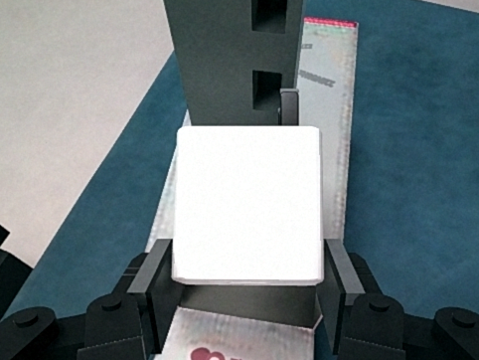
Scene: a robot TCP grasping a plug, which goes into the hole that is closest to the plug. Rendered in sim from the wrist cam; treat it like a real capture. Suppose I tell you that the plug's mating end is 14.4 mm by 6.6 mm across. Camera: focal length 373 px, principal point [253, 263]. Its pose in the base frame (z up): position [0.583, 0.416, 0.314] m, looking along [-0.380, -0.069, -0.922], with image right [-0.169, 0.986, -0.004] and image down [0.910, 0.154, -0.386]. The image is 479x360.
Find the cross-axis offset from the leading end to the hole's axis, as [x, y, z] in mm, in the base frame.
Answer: [0.0, -8.6, -1.3]
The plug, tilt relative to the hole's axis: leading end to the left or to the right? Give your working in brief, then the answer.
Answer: Leading end at [288, 99]
50 mm back along its center line: [288, 230]
If it were straight, that would be at [267, 214]
The difference has a component of 26.0 px to the right
At about 2.94 px/mm, that's 26.0 / 2.94 = 8.8 mm
Its rear end leans asin(8.8 / 50) = 10° that way, so its leading end points to the left
=> left
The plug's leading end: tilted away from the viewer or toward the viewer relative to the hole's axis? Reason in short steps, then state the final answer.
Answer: If it were straight, the plug would be seen about 43° from end-on
It's seen about 59° from end-on
Its rear end leans 59 - 43 = 16° away from the viewer, so its leading end points toward the viewer
=> toward
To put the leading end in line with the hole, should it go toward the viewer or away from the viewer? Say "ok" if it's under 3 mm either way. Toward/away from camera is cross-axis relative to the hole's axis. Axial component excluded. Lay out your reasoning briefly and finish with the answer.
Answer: Leading end at [288, 99], hole at [266, 92]
Gap along the axis ≈ 3.3 mm
Pushed straight in, it lands at [289, 92]
Its miss has a component of 4.6 px toward the viewer
Scale that way ≈ 2.13 px/mm
Offset = 4.6 / 2.13 = 2.2 mm
=> ok
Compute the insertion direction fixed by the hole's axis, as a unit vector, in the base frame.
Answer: [-1.00, 0.00, 0.00]
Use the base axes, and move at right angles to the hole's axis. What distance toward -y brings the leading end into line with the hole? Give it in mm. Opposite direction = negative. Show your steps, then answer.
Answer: Move to the right ≈ -8.4 mm, along [0.00, 0.99, -0.10]
Move away from the viewer ≈ 2.1 mm, along [0.00, -0.10, -0.99]
y: -8.4 × 0.99 + 2.1 × -0.1 = -8.5 mm
=> 8.5
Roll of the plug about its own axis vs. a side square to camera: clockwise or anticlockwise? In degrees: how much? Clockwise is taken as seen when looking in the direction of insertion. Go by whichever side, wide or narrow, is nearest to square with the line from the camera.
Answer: 4° clockwise
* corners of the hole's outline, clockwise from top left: [252, 69], [282, 73], [279, 112], [252, 109]
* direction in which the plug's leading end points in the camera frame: [0.01, -0.99, 0.12]
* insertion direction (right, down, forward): [0.17, -0.91, 0.38]
